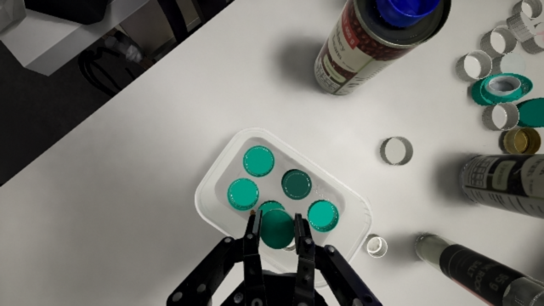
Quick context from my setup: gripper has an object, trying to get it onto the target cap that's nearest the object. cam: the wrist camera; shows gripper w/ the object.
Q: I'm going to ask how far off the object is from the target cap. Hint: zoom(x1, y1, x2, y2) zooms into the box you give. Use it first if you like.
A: zoom(230, 160, 330, 260)
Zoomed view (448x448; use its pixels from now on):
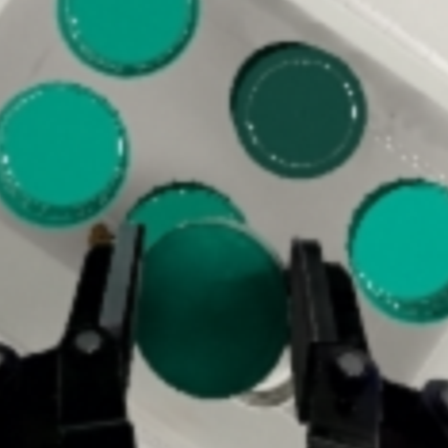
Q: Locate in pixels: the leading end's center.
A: (214, 301)
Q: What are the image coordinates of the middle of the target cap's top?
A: (184, 257)
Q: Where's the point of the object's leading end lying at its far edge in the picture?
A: (221, 390)
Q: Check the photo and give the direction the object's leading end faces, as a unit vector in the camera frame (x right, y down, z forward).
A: [0.19, 0.24, 0.95]
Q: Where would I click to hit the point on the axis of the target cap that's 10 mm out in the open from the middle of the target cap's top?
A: (185, 271)
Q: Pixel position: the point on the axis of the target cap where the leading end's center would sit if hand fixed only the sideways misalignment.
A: (187, 290)
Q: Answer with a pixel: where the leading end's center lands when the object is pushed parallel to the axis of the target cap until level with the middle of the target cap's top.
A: (209, 267)
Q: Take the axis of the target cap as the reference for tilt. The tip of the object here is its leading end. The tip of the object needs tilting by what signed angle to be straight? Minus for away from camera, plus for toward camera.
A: +15°
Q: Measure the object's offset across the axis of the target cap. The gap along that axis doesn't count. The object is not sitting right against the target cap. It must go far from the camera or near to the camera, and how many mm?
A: Near to the camera, by 4 mm.
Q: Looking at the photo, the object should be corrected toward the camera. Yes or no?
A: Yes
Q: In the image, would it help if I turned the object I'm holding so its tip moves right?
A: No
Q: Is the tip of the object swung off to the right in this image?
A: Yes.
